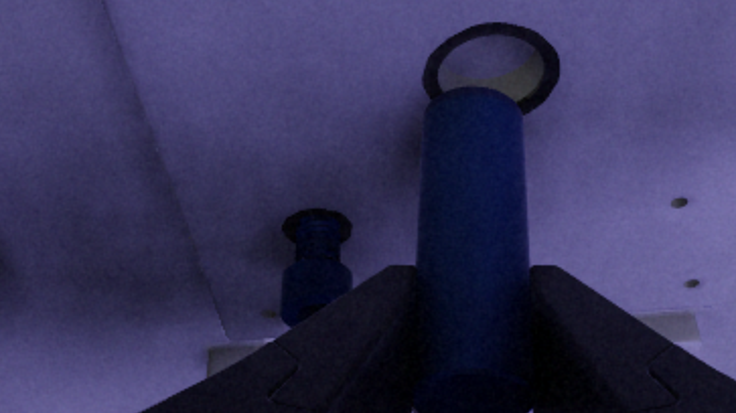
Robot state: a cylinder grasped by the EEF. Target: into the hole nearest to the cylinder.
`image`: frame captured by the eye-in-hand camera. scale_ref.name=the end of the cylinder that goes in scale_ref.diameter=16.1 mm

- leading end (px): (472, 119)
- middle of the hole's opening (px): (491, 75)
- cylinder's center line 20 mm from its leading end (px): (472, 218)
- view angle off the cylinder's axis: 46 deg
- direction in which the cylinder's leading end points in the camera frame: [0.02, -0.76, 0.65]
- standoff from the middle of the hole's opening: 4.7 mm
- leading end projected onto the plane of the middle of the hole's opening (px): (470, 99)
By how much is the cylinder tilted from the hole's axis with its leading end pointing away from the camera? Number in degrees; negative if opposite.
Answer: +1
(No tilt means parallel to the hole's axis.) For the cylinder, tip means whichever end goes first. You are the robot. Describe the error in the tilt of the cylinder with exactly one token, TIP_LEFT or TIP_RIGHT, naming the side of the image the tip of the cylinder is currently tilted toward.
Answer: TIP_RIGHT
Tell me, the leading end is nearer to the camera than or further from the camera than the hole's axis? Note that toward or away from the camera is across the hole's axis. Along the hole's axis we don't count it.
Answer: further
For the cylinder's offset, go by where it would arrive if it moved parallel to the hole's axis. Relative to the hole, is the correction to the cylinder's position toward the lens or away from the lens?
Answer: Toward the lens
